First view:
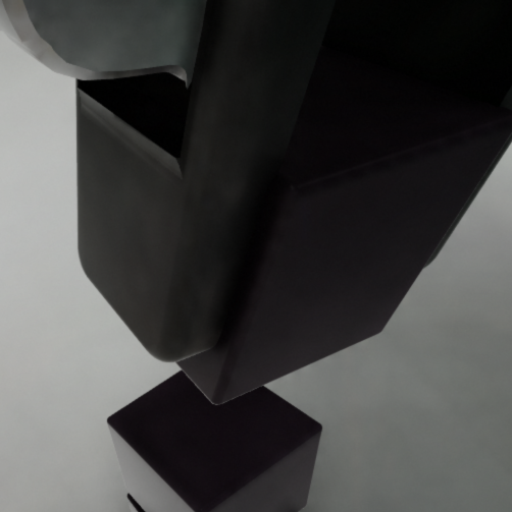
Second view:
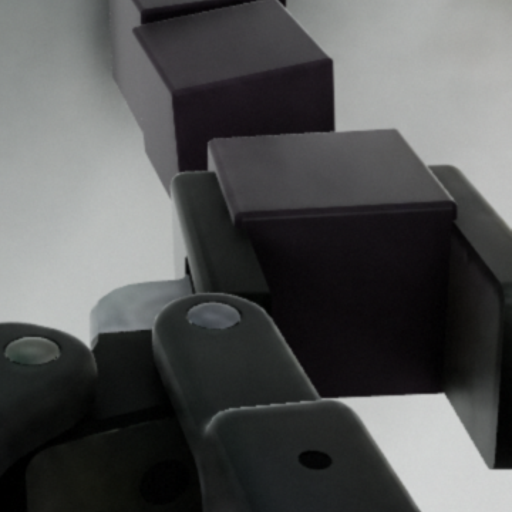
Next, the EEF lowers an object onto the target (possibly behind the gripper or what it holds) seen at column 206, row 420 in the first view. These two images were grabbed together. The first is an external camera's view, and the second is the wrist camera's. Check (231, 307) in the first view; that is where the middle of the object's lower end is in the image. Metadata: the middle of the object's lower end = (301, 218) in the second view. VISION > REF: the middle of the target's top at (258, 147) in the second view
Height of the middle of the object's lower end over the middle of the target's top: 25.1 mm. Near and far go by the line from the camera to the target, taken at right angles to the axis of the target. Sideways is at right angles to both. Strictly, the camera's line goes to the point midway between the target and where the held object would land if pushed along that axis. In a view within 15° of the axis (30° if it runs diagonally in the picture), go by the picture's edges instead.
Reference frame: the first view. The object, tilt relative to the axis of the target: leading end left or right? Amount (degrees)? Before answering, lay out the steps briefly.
Leading end at (231, 307)
10 mm back along its center line: (252, 241)
If it were straight, that would be at (231, 240)
The difference has a component of 21.2 px right
At about 9.22 px/mm, that's 21.2 / 9.22 = 2.3 mm
Its tail end leans asin(2.3 / 10) = 13° that way, so its leading end points left
Answer: Left, 13°
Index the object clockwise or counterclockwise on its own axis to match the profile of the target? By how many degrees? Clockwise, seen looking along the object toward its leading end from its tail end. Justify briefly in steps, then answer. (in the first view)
Across its leading end, its midline runs from (175, 256) to (303, 370)
Matched to the target, that would run from (169, 259) to (310, 367)
So it's rolled about 5° clockwise
Answer: Counterclockwise, 5°
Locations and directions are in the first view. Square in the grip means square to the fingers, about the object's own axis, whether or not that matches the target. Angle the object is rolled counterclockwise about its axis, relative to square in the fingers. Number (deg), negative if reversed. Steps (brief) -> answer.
Across its leading end, its midline runs from (175, 256) to (303, 370)
Square in the fingers, that would run from (177, 256) to (301, 371)
So it's rolled about 1° counterclockwise
Answer: +1
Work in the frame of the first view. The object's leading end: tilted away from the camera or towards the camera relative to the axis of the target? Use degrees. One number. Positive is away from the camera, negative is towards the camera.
+1
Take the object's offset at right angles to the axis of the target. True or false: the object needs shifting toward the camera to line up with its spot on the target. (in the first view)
False
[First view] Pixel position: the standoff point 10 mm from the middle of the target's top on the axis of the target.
(203, 381)
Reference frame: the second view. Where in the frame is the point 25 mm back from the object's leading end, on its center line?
(344, 305)
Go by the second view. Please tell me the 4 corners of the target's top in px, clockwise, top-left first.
(171, 92), (336, 58), (339, 198), (184, 232)
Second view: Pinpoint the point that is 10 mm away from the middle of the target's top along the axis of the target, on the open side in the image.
(281, 180)
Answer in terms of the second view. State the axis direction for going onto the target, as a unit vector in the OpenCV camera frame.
[-0.13, -0.46, 0.88]
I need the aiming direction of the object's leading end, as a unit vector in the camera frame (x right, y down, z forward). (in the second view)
[0.05, -0.33, 0.94]
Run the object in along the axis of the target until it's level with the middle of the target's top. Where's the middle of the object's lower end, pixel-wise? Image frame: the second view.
(241, 131)
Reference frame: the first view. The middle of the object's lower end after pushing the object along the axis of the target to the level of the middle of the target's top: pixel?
(232, 424)
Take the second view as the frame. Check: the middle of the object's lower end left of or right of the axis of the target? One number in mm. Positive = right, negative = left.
-0.7
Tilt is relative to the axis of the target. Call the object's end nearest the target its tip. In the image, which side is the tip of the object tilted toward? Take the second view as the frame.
Right
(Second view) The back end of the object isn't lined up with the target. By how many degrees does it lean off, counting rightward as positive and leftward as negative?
-4°
